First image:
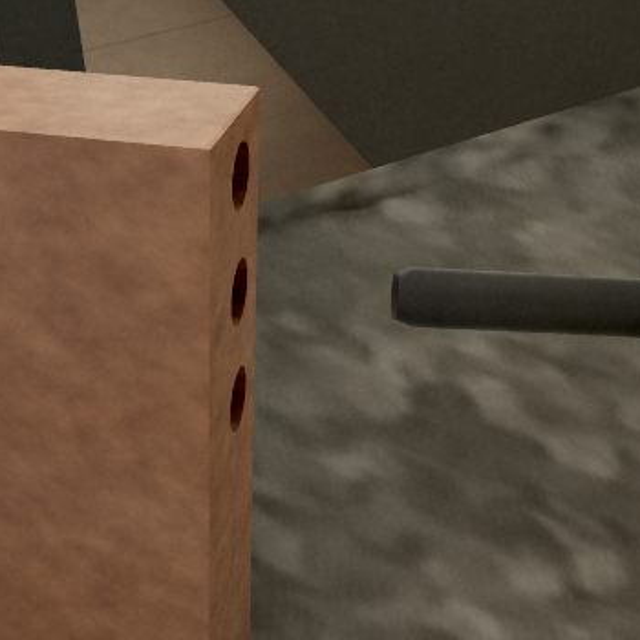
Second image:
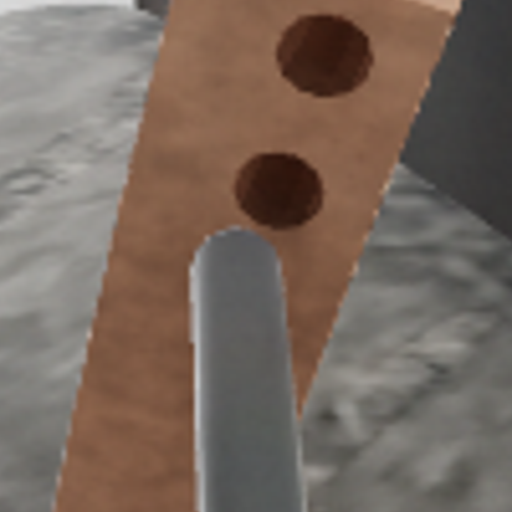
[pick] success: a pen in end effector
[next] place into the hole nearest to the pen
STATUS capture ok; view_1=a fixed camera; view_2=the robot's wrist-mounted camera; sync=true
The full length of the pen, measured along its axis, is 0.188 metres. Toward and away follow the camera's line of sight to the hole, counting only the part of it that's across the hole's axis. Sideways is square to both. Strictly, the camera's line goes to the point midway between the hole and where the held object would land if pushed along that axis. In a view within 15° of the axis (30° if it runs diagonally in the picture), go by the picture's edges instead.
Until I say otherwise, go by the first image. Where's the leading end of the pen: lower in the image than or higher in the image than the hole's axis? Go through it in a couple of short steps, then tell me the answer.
Leading end at (394, 296), hole at (239, 291)
Gap along the axis ≈ 20.0 mm
Pushed straight in, it lands at (238, 278)
Its miss has a component of 12.9 px toward the top of the picture
Scale that way ≈ 7.84 px/mm
Offset = 12.9 / 7.84 = 1.6 mm
Answer: higher

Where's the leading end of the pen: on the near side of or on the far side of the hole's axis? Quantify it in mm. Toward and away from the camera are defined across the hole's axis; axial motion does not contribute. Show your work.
The first image: leading end at (394, 296), hole at (239, 291)
The second image: leading end at (235, 254), hole at (278, 190)
Let g be the gap along the axis, d the offset away from the first image's camera, and s the offset downward in the first image
s ≈ -1.6 mm
In the first image it looks 19.2 mm out along the axis: 0.98 g + 0.21 d = 19.2
In the second image it looks -1.1 mm across the axis (right is positive): 0.94 d - 0.35 s = -1.1
Solving: g = 20.0 mm, d = -1.8 mm
Answer: 1.8 mm to the near side

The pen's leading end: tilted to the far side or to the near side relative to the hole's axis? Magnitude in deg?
14° to the near side
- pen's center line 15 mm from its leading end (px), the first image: (514, 302)
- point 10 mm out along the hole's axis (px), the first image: (316, 300)
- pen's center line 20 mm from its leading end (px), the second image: (244, 389)
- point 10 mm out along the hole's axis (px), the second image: (259, 231)
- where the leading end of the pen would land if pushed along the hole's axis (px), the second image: (276, 170)
